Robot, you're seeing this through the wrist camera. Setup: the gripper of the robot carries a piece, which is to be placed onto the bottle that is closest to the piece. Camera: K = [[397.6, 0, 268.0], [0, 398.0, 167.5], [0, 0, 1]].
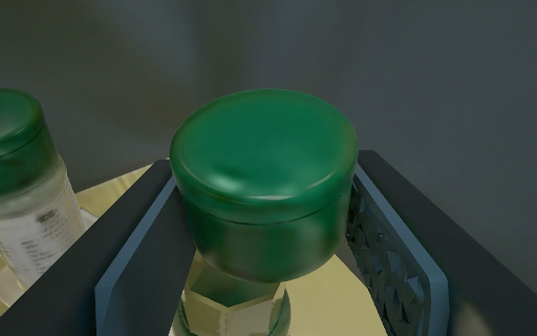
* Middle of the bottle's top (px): (232, 258)
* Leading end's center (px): (268, 216)
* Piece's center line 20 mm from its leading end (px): (263, 146)
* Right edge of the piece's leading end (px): (346, 215)
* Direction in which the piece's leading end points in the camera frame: [0.05, 0.75, 0.66]
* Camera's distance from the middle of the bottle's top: 10.3 cm
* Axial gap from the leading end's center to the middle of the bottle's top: 17.1 mm
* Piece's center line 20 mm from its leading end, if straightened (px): (276, 149)
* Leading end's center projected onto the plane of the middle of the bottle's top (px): (263, 260)
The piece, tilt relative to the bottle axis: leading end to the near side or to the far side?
Near side
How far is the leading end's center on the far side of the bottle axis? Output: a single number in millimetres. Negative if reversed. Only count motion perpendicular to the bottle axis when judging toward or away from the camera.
0.2
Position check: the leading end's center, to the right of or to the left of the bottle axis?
Right
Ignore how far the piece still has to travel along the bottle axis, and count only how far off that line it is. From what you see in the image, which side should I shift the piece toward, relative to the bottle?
The left
